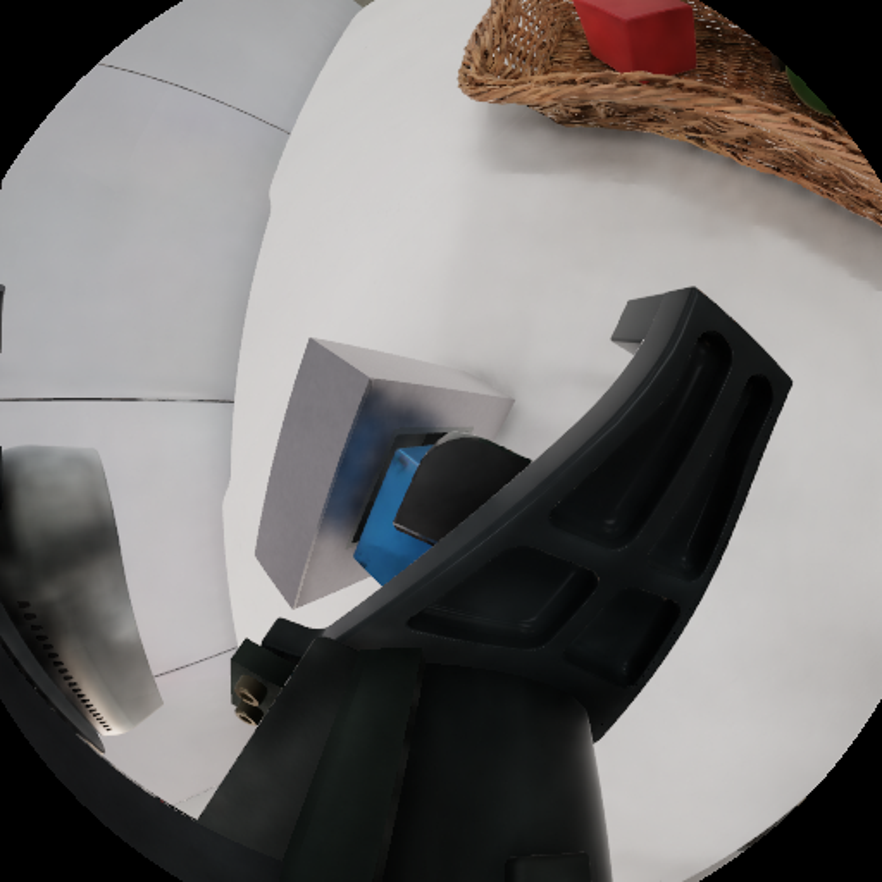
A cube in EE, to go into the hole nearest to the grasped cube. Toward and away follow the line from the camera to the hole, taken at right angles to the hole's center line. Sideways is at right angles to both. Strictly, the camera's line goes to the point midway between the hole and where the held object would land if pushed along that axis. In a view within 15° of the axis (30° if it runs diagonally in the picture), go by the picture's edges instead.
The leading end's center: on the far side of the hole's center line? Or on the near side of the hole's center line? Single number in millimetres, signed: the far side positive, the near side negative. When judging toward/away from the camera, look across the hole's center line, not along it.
-4.0

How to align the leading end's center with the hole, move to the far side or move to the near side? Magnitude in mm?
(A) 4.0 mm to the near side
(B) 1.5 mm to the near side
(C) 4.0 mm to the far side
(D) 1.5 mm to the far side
C

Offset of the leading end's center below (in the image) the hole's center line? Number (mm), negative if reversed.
+3.4

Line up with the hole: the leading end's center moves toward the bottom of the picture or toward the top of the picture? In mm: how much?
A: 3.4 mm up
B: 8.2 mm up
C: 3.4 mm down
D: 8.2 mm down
A

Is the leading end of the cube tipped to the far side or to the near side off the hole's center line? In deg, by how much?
0°

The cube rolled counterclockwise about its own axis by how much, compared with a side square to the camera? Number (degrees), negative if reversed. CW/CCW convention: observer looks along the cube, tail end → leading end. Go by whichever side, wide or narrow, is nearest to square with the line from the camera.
+32
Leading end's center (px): (414,495)
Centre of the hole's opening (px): (413,484)
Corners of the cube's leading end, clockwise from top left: (395,447), (470,440), (426,527), (351,557)
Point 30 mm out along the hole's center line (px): (467,528)
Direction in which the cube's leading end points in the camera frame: [-0.73, -0.51, 0.46]
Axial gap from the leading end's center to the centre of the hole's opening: 5.3 mm
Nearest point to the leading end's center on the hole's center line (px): (422,492)
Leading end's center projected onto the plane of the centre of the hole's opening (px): (405,488)
